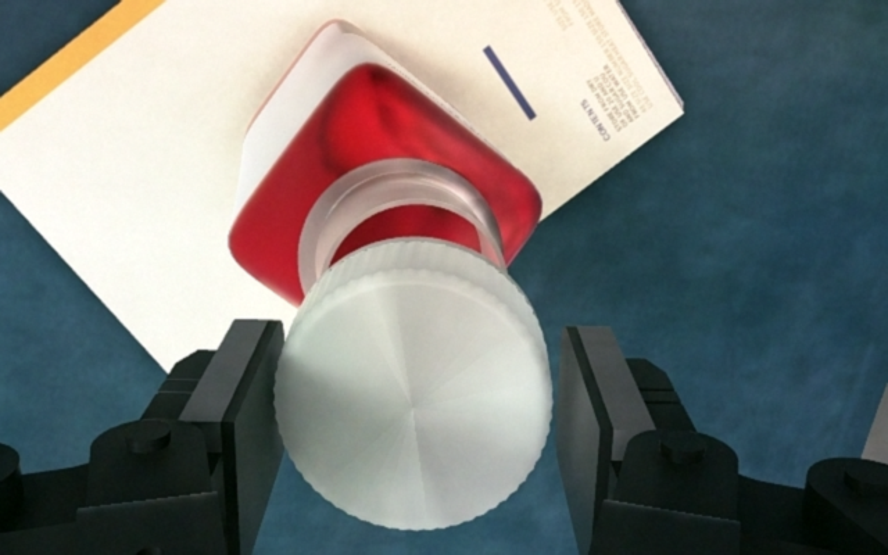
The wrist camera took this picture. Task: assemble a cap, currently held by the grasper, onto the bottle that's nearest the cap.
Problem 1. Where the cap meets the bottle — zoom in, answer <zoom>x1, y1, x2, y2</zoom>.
<zoom>180, 20, 640, 480</zoom>
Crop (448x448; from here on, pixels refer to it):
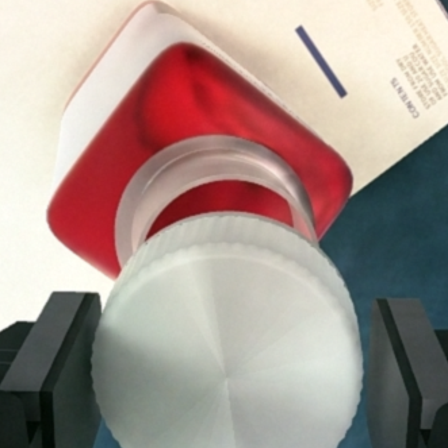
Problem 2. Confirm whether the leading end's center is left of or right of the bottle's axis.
left
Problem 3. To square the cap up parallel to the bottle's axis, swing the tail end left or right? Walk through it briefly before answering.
Leading end at (231, 332)
10 mm back along its center line: (229, 355)
If it were straight, that would be at (240, 357)
The difference has a component of 9.4 px left
At about 6.53 px/mm, that's 9.4 / 6.53 = 1.4 mm
Its tail end leans asin(1.4 / 10) = 8° that way, so its leading end points right
=> right
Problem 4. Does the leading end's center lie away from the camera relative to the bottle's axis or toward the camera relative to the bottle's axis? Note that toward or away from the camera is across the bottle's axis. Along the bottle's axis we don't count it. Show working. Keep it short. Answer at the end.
Leading end at (231, 332), bottle at (229, 265)
Gap along the axis ≈ 22.8 mm
Pushed straight on, it lands at (214, 285)
Its miss has a component of 13.7 px away from the camera
Scale that way ≈ 5.09 px/mm
Offset = 13.7 / 5.09 = 2.7 mm
=> away
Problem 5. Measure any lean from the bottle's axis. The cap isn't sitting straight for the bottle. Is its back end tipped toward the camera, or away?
Toward
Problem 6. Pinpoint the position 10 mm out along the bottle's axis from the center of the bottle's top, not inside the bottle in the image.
(236, 283)
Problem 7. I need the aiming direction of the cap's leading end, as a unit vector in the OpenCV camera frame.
[0.01, -0.28, 0.96]
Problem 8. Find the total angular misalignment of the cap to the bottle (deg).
10 degrees
